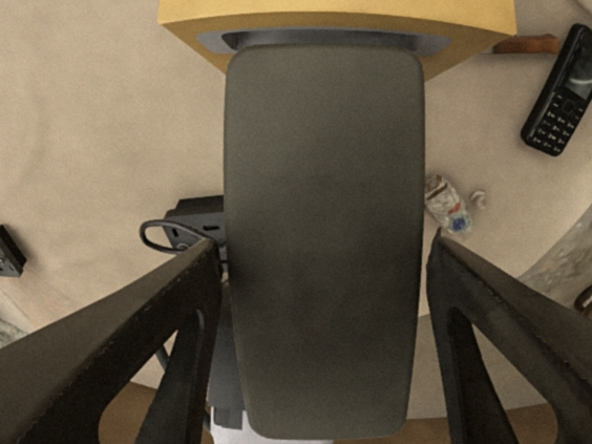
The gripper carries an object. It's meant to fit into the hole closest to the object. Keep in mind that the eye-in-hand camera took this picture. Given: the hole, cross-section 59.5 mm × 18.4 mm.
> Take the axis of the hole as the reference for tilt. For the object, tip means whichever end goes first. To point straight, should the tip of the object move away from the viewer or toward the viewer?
toward
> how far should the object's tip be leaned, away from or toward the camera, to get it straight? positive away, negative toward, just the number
-4°
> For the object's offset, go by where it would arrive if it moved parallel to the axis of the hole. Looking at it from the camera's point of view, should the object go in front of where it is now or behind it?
behind
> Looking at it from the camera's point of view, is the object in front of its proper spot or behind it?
front
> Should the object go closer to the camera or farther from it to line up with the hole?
Farther
